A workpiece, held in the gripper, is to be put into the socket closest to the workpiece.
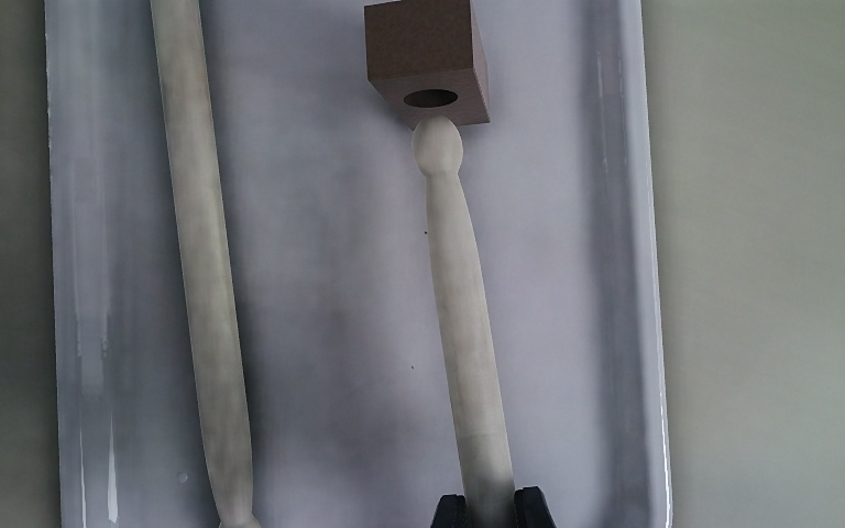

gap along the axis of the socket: 4 mm
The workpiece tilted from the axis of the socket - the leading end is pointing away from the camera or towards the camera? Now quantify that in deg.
1° away
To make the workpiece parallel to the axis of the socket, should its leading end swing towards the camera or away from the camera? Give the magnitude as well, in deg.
1° towards
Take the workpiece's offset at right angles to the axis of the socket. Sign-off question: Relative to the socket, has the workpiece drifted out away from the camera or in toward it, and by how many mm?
Out away from the camera, 2 mm
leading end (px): (432, 115)
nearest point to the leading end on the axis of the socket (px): (431, 112)
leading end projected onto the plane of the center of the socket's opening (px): (431, 101)
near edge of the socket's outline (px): (430, 89)
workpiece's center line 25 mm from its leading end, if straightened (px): (436, 202)
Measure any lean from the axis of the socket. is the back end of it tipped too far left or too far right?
right
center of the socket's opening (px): (430, 98)
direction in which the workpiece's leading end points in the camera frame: [-0.15, -0.99, 0.05]
